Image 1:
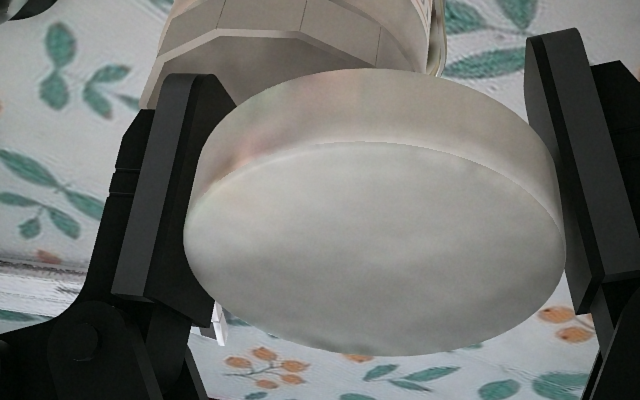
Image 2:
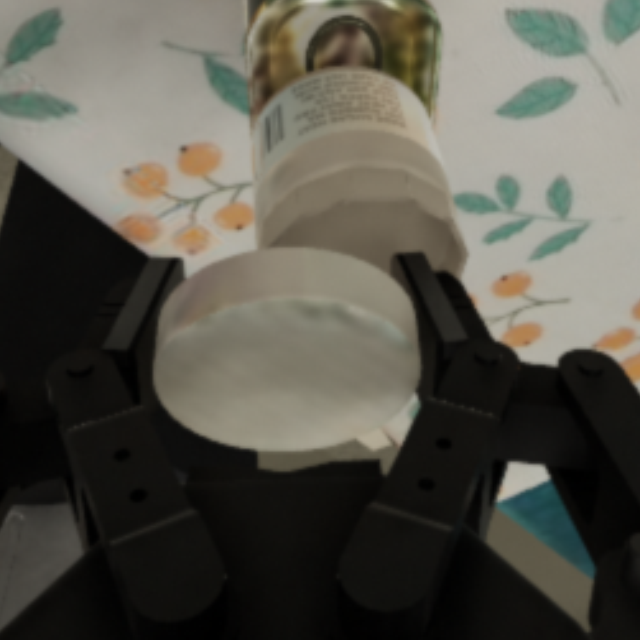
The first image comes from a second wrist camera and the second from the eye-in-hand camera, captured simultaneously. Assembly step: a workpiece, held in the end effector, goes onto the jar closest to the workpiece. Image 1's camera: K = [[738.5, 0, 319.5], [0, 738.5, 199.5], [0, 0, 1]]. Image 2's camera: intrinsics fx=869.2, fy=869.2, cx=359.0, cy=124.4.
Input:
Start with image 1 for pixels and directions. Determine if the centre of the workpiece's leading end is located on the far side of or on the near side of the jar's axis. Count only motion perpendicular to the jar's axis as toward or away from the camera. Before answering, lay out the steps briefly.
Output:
Image 1: leading end at (373, 202), jar at (277, 136)
Image 2: leading end at (288, 331), jar at (364, 271)
Let g be the gap along the axis, d the offset away from image 1's camera, and s the offset to the right in image 1
s ≈ 17.4 mm
In image 1 it looks 6.5 mm out along the axis: 0.77 g + 0.63 d - 0.06 s = 6.5
In image 2 it looks 9.6 mm out along the axis: 0.75 g - 0.59 d - 0.3 s = 9.6
Solving: g = 14.9 mm, d = -6.2 mm
Answer: near side

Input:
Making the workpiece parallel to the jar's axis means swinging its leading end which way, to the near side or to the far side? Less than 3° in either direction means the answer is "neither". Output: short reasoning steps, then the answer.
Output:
If it were straight, the workpiece would be seen about 54° from end-on
It's seen about 52° from end-on
Its back end leans 54 - 52 = 2° to the near side, so its leading end points to the far side
Answer: neither

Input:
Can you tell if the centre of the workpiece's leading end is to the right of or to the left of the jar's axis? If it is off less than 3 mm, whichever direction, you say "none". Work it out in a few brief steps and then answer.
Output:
Leading end at (373, 202), jar at (277, 136)
Gap along the axis ≈ 14.9 mm
Pushed straight on, it lands at (382, 130)
Its miss has a component of 102.1 px right
Scale that way ≈ 5.88 px/mm
Offset = 102.1 / 5.88 = 17.4 mm
Answer: right

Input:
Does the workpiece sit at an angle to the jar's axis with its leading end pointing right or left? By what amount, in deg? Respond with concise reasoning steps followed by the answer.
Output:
Leading end at (373, 202)
10 mm back along its center line: (370, 255)
If it were straight, that would be at (366, 257)
The difference has a component of 3.4 px right
At about 6.81 px/mm, that's 3.4 / 6.81 = 0.5 mm
Its back end leans asin(0.5 / 10) = 3° that way, so its leading end points left
Answer: left, 3°

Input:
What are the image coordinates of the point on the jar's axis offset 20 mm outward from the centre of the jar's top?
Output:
(255, 231)

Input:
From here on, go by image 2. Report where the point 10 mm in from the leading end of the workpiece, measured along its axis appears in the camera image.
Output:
(288, 372)

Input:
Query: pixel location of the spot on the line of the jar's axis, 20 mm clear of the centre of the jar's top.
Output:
(377, 342)

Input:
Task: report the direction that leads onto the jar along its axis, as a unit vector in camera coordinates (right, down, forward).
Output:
[-0.13, -0.62, 0.77]

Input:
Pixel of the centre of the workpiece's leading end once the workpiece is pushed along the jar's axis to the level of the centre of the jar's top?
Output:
(284, 279)
